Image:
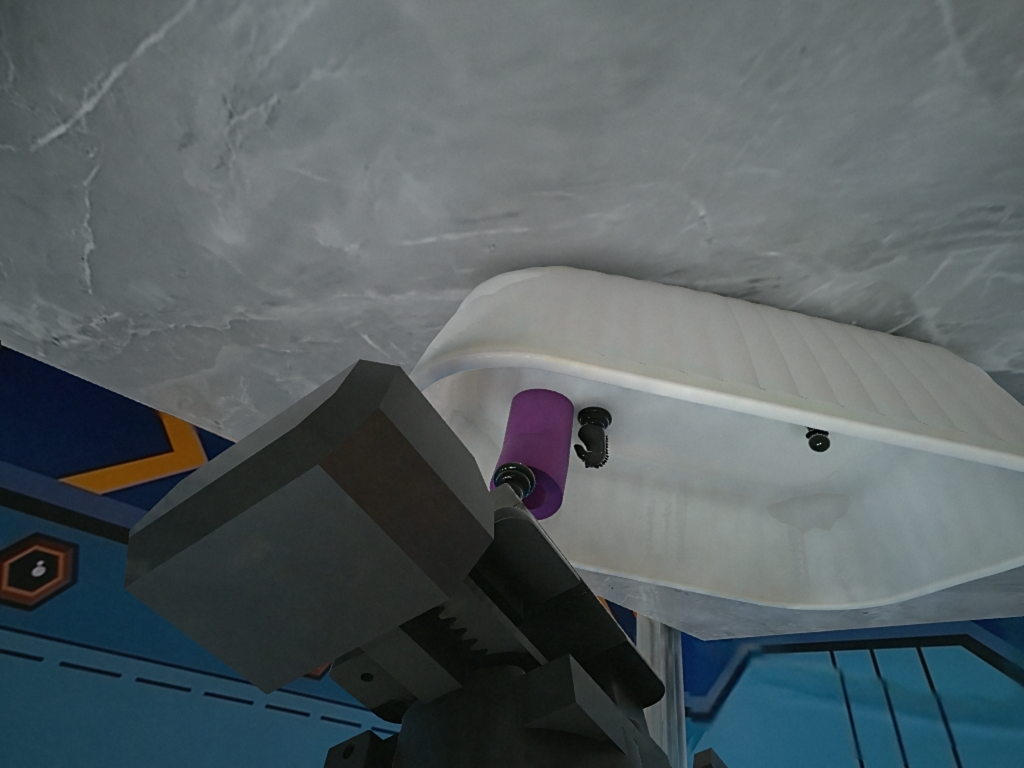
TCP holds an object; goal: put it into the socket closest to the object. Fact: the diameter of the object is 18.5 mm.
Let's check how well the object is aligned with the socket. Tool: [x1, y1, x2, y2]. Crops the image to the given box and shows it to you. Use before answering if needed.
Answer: [450, 390, 590, 530]
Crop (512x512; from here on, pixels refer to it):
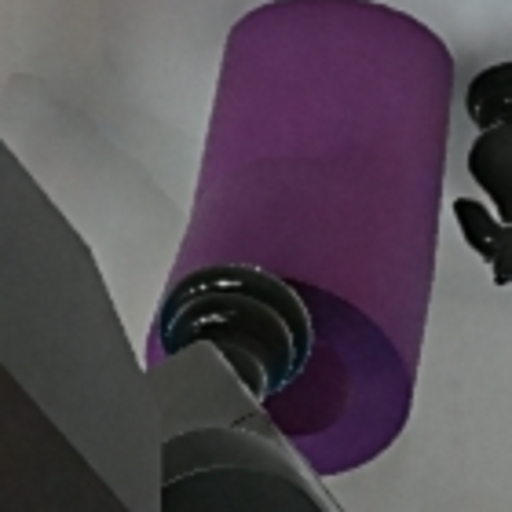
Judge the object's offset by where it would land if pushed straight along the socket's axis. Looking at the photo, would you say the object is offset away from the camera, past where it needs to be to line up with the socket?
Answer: No
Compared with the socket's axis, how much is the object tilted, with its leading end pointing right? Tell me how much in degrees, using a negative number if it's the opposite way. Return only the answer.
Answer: -2
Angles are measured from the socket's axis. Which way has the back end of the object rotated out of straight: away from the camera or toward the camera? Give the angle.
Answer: Toward the camera, 3°
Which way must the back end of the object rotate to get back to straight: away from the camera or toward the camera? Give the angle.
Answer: Away from the camera, 3°
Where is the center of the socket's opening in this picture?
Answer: (276, 380)
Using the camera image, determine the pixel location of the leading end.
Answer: (236, 321)
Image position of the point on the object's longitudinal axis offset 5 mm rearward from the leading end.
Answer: (229, 348)
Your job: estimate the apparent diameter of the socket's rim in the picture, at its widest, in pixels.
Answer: 154 px
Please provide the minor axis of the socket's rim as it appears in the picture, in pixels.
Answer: 111 px
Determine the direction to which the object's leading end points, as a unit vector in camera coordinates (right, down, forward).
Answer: [0.16, -0.46, 0.87]
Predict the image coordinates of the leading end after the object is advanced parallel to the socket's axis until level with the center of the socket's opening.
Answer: (245, 293)
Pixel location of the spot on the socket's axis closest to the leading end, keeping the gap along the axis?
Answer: (268, 409)
